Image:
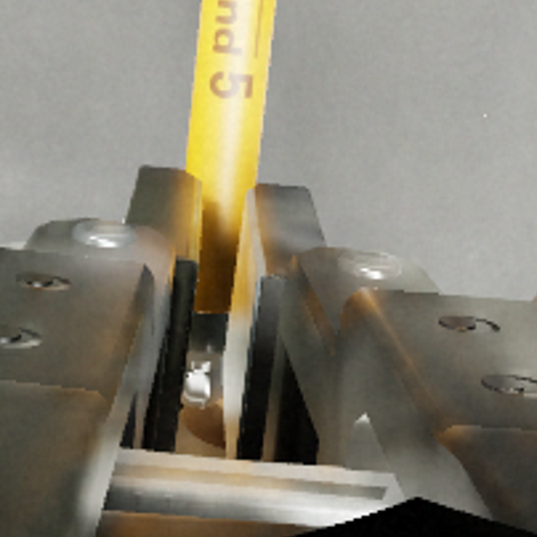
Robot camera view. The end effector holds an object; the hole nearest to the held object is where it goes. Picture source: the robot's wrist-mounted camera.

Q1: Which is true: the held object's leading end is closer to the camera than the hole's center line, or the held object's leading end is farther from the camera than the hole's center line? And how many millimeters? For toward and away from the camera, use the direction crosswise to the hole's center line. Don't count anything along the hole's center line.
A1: 0.0 mm
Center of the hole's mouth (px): (222, 422)
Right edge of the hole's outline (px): (264, 435)
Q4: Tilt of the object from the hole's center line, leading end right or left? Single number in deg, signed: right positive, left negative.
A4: 11
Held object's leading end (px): (197, 402)
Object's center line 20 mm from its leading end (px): (215, 225)
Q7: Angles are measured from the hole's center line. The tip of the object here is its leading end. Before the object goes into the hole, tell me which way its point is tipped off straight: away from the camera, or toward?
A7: Toward
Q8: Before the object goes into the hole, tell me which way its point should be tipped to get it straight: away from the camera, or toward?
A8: Away
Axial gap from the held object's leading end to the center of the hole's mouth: 1.5 mm
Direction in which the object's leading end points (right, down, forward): [-0.10, 0.98, 0.16]
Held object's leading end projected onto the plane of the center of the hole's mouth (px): (193, 413)
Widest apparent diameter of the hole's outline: 87 px
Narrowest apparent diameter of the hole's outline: 48 px
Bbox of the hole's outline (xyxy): [181, 397, 264, 450]
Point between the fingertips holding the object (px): (211, 262)
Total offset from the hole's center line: 3.4 mm
